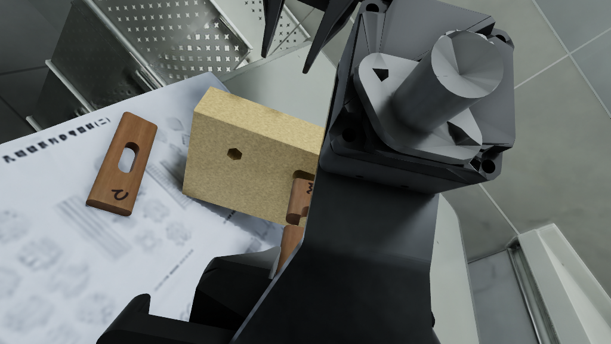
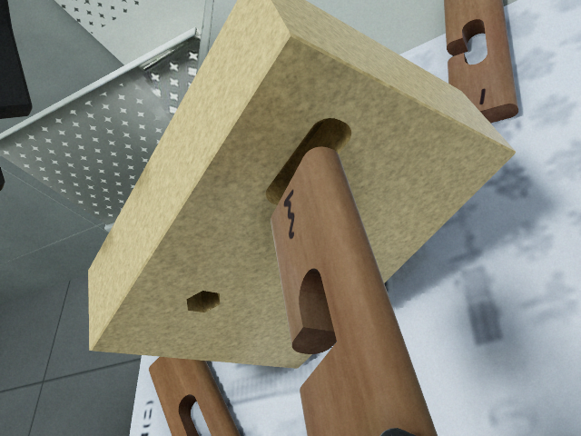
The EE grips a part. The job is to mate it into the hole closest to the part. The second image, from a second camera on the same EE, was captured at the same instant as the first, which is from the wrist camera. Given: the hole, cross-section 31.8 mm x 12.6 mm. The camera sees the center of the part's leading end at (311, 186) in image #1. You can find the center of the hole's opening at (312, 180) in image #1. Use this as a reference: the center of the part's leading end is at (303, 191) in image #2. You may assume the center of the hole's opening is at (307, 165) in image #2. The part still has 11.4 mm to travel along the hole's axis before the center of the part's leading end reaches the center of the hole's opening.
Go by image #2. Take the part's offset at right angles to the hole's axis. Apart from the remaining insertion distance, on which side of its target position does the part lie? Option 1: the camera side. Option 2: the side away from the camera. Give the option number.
1
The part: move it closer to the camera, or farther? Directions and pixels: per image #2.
Farther
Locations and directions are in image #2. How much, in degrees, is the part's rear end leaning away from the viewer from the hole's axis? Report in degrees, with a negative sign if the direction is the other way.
-5
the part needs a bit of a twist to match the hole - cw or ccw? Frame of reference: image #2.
cw
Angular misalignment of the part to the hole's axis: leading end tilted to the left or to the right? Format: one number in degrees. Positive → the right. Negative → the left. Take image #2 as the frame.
6
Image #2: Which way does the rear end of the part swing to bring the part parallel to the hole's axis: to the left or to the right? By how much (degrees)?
Right, 6°
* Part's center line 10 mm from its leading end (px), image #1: (310, 194)
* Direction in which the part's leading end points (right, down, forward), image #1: [0.08, -0.55, 0.83]
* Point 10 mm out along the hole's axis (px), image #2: (318, 189)
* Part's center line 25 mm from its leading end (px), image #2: (321, 263)
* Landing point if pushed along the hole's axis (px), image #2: (292, 163)
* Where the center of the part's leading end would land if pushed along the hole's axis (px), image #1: (312, 175)
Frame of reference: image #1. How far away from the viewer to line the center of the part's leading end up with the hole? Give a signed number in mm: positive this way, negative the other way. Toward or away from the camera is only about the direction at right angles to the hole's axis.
4.7
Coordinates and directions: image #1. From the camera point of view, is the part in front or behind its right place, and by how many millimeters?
In front, 4.7 mm
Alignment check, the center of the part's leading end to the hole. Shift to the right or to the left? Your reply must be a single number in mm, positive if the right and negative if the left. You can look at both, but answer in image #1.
-0.1
